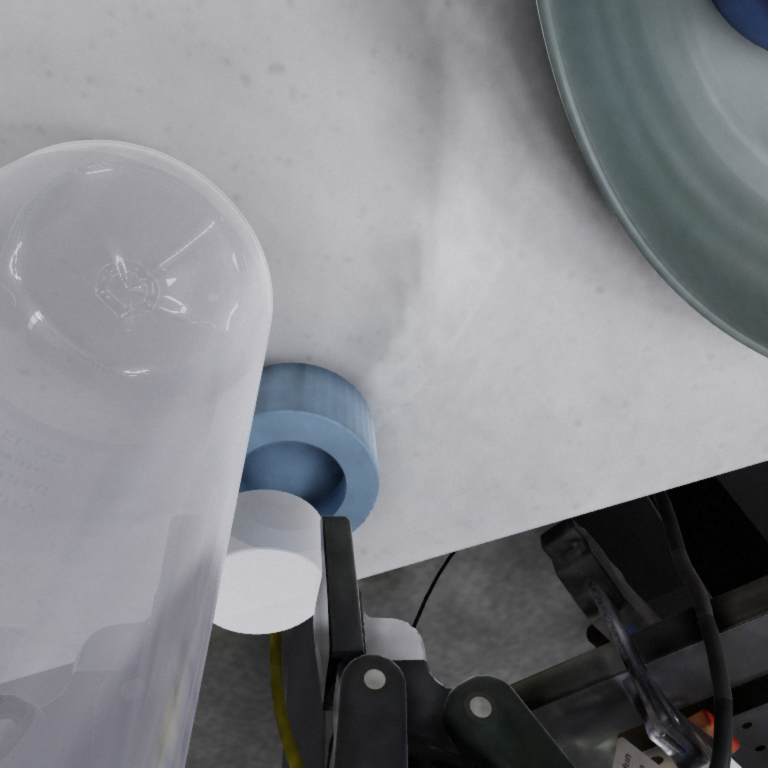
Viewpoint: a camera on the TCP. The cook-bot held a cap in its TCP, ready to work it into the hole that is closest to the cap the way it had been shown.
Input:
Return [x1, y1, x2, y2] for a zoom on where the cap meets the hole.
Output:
[120, 330, 430, 640]
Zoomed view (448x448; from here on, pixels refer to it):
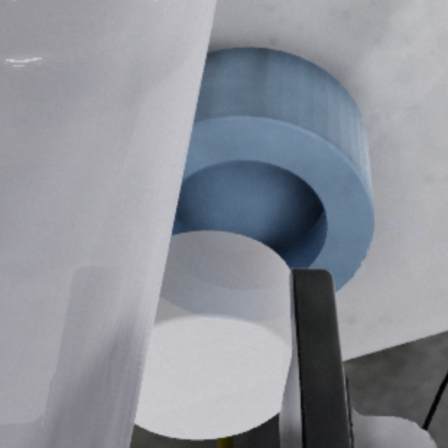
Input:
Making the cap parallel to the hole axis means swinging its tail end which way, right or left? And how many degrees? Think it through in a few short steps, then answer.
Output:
Leading end at (206, 295)
10 mm back along its center line: (204, 342)
If it were straight, that would be at (200, 339)
The difference has a component of 4.3 px right
At about 6.38 px/mm, that's 4.3 / 6.38 = 0.7 mm
Its tail end leans asin(0.7 / 10) = 4° that way, so its leading end points left
Final answer: 4 deg left
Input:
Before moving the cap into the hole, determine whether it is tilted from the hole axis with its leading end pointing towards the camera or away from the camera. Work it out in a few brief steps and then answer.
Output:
Leading end at (206, 295)
10 mm back along its center line: (204, 342)
If it were straight, that would be at (200, 339)
The difference has a component of 3.3 px away from the camera
At about 4.6 px/mm, that's 3.3 / 4.6 = 0.7 mm
Its tail end leans asin(0.7 / 10) = 4° that way, so its leading end points towards the camera
Final answer: towards
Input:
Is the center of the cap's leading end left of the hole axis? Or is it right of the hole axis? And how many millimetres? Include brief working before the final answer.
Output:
Leading end at (206, 295), hole at (245, 227)
Gap along the axis ≈ 18.9 mm
Pushed straight in, it lands at (216, 224)
Its miss has a component of 29.1 px left
Scale that way ≈ 5.46 px/mm
Offset = 29.1 / 5.46 = 5.3 mm
Final answer: 5.3 mm left
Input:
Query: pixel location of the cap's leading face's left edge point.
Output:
(115, 292)
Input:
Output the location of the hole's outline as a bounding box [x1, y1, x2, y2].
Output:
[161, 160, 327, 289]
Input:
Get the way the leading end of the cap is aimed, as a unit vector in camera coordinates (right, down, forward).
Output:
[-0.12, -0.57, 0.82]
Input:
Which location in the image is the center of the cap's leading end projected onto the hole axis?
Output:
(238, 299)
